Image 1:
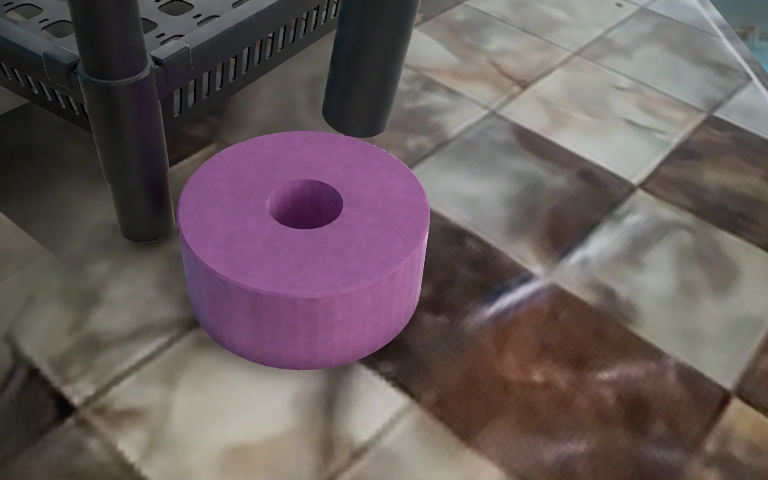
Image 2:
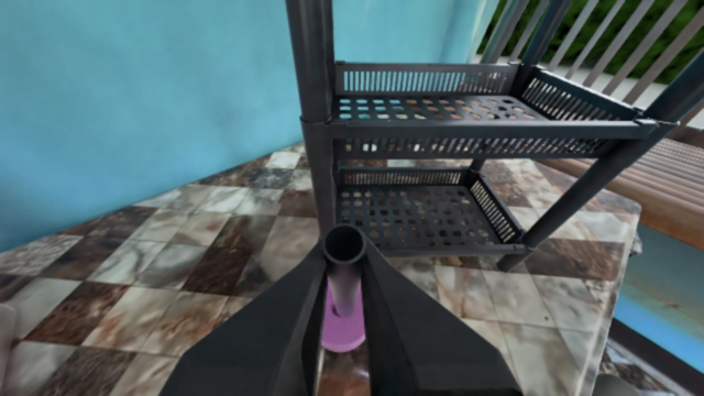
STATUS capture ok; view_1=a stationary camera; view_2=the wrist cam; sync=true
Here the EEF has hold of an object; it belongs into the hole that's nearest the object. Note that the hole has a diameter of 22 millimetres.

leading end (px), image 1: [355, 114]
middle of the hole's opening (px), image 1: [305, 203]
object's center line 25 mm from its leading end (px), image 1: [373, 33]
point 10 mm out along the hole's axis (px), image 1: [304, 176]
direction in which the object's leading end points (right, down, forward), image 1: [-0.20, 0.65, 0.74]
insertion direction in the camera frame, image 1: [-0.06, 0.72, 0.69]
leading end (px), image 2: [345, 306]
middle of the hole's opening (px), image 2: [340, 305]
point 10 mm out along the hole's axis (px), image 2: [340, 302]
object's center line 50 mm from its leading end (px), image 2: [345, 294]
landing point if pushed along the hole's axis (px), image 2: [345, 318]
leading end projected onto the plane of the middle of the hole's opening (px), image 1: [351, 212]

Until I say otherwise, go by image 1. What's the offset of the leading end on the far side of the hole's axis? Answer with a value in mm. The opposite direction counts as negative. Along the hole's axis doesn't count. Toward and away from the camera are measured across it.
-3.5

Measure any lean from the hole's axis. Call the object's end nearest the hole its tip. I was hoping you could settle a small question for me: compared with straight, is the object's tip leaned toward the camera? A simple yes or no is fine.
No

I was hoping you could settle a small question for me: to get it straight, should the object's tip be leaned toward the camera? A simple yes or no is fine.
Yes

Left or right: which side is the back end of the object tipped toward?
Right

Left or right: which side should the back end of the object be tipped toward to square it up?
Left

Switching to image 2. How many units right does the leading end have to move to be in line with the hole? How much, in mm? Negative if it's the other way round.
-4.6

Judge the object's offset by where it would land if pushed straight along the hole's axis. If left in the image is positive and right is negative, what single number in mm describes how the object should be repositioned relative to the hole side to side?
+4.6 mm
